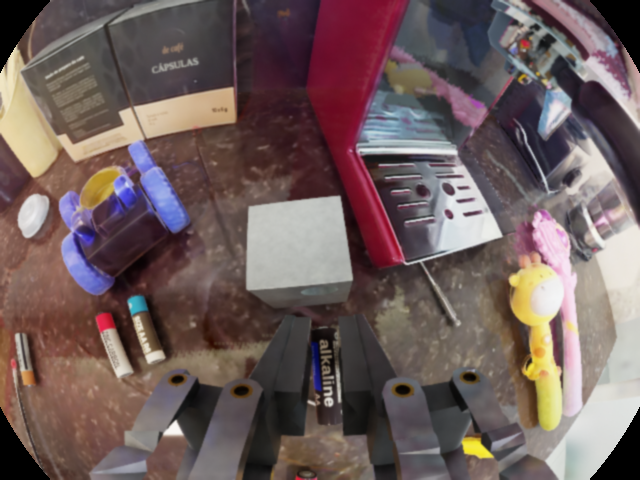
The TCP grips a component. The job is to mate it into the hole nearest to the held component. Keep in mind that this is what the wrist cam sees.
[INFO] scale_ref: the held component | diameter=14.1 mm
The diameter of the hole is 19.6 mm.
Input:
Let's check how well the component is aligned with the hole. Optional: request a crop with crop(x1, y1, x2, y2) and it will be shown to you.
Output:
crop(220, 230, 440, 450)
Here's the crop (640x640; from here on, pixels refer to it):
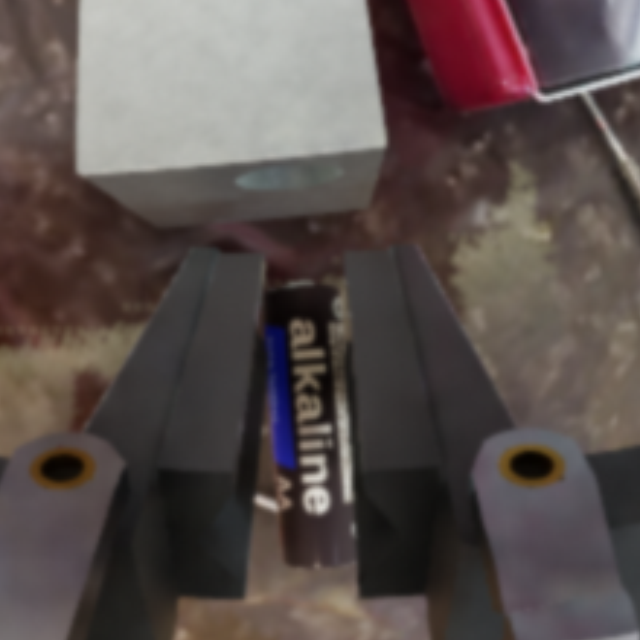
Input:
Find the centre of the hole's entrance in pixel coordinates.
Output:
(289, 178)
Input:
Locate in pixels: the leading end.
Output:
(300, 283)
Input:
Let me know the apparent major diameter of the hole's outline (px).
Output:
107
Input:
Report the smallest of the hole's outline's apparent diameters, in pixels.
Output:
23
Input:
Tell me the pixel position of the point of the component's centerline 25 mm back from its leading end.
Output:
(312, 422)
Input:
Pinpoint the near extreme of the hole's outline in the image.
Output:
(288, 165)
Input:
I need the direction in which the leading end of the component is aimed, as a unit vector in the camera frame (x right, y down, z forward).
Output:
[-0.08, -0.87, 0.49]
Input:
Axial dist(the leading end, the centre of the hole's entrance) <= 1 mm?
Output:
No
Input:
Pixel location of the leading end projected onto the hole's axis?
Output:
(299, 283)
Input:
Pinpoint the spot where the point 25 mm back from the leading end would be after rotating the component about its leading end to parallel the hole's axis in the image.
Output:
(314, 421)
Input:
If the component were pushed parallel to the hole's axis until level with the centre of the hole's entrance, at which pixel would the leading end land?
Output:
(290, 177)
